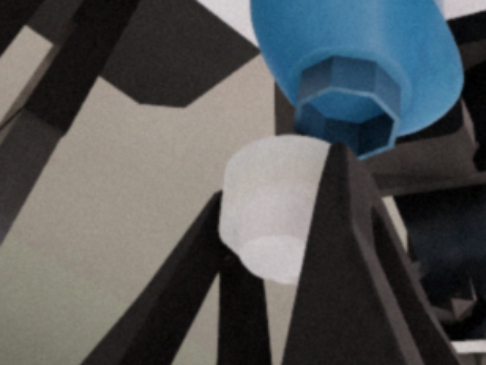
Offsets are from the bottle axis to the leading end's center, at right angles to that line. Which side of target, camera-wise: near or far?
Far.
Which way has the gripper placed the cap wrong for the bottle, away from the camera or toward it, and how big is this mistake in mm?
Away from the camera, 12 mm.
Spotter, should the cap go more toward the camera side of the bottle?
Yes
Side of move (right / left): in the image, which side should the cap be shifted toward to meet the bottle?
Right
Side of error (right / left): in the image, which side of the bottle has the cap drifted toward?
Left
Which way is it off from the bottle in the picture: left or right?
Left
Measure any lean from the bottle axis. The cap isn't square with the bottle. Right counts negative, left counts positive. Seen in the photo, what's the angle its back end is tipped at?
-9°
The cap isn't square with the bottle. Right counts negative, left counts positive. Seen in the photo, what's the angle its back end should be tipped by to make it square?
9°
